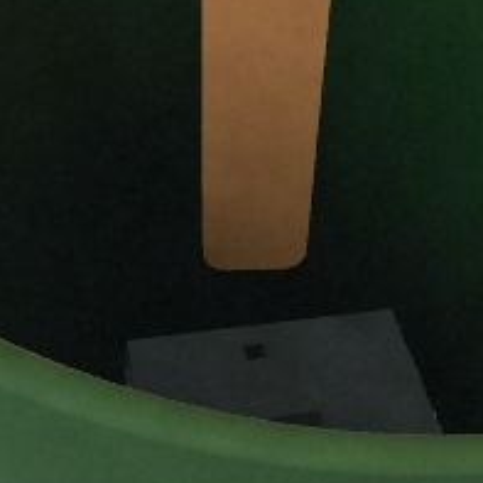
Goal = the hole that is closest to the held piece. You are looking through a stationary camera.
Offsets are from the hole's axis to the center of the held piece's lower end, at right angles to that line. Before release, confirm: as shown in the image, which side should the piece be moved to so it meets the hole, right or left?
Right
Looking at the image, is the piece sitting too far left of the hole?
Yes
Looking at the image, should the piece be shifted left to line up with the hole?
No
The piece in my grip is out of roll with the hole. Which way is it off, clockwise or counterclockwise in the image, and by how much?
Clockwise, by 7°.
